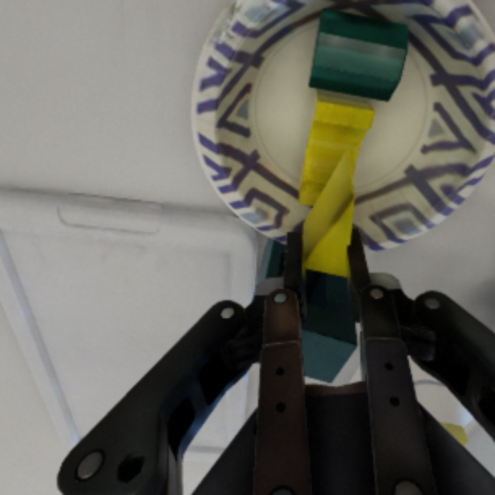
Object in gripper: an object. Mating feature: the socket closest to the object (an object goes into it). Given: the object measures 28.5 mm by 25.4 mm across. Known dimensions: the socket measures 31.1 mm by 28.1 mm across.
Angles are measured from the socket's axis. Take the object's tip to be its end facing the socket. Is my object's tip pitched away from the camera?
Yes.
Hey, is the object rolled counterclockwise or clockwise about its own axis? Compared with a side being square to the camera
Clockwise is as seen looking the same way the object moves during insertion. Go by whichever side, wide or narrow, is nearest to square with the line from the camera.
counterclockwise
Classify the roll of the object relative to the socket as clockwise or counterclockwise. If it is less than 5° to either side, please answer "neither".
counterclockwise
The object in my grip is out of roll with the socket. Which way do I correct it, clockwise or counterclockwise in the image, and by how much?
Clockwise, by 7°.
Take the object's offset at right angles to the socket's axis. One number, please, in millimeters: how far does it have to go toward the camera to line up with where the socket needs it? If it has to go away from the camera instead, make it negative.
+8.0 mm
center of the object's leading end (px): (323, 249)
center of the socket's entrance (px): (302, 278)
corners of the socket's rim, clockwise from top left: (281, 252), (325, 266), (326, 309), (274, 293)
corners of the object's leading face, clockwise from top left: (302, 223), (343, 233), (346, 278), (300, 268)
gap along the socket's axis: 18.3 mm
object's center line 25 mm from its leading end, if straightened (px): (342, 213)
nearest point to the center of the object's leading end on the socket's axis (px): (314, 254)
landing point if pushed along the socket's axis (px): (311, 272)
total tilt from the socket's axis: 16°
